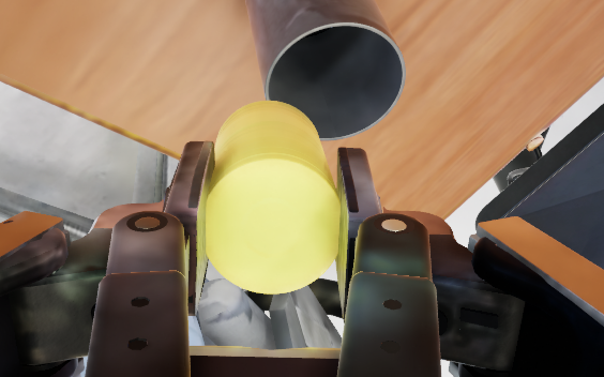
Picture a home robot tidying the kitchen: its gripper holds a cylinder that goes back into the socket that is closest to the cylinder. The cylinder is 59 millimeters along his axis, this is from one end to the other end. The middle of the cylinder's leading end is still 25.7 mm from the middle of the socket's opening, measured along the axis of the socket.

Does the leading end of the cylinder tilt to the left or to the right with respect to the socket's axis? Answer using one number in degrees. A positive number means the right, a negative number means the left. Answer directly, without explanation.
0

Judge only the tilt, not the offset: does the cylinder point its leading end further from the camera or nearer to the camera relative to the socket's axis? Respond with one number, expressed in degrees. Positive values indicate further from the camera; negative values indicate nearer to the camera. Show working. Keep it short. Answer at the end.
If it were straight, the cylinder would be seen about 41° from end-on
It's seen about 15° from end-on
Its tail end leans 41 - 15 = 26° nearer to the camera, so its leading end points further from the camera
So: 26

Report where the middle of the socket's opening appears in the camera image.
[336, 85]

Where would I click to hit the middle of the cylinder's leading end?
[268, 152]

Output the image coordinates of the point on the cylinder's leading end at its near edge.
[253, 102]

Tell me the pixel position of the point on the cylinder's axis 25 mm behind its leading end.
[269, 178]

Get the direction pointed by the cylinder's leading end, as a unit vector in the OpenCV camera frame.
[-0.04, -0.28, 0.96]

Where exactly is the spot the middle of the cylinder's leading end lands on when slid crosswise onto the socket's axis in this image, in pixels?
[354, 138]

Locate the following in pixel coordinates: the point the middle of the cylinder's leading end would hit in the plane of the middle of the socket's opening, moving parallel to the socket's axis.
[257, 97]
